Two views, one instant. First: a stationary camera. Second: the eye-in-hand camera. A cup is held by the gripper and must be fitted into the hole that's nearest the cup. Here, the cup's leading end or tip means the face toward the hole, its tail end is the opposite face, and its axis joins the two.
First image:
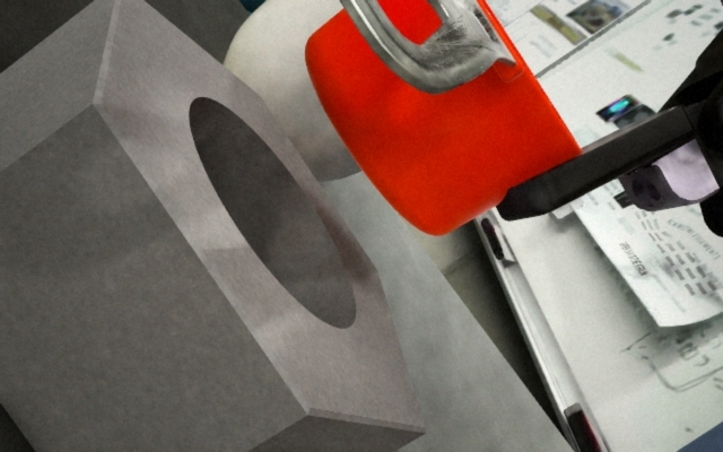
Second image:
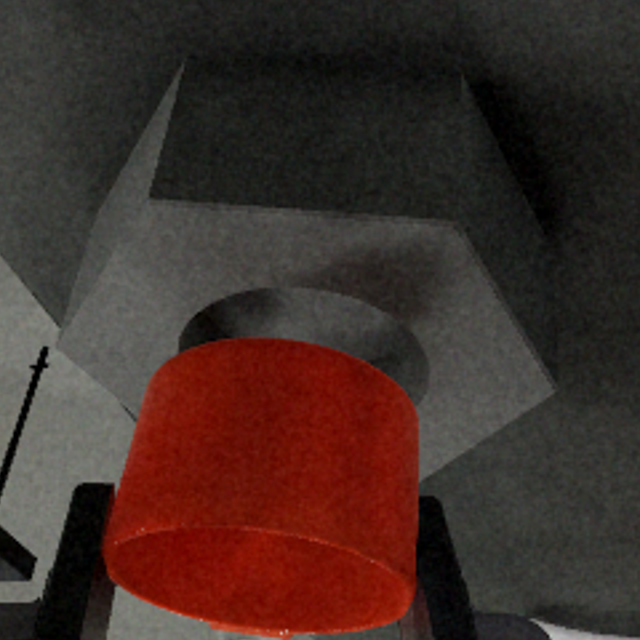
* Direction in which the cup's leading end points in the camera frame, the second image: [0.11, -0.87, 0.49]
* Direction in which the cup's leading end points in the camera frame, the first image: [-0.81, 0.53, 0.27]
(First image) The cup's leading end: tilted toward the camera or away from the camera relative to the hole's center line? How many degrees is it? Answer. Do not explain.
Away, 4 deg
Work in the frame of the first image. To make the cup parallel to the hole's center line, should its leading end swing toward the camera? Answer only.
Yes
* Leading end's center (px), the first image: [371, 140]
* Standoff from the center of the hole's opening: 21.0 mm
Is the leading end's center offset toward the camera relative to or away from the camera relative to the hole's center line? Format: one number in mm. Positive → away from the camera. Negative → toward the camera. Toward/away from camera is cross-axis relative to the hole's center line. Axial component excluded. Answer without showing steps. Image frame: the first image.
17.5
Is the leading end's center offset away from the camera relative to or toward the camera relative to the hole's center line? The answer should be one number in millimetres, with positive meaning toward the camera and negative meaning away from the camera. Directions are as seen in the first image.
-17.5
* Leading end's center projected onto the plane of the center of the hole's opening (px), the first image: [293, 194]
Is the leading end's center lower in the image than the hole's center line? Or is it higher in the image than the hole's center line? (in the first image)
Higher
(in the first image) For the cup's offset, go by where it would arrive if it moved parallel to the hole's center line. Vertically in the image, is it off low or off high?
High
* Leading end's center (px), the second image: [283, 405]
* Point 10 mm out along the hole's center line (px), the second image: [298, 409]
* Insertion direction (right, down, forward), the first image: [-0.82, 0.54, 0.20]
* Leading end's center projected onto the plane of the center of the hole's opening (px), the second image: [296, 318]
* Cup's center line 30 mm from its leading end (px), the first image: [490, 59]
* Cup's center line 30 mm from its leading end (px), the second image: [262, 557]
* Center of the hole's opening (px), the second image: [303, 370]
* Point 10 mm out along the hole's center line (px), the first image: [319, 183]
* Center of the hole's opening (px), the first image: [278, 210]
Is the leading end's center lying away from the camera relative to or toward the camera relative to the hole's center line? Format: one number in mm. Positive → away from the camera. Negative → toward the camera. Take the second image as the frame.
-17.3
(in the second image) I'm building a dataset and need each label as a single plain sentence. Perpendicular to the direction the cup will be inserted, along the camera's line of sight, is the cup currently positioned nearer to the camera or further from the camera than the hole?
It is positioned nearer to the camera.
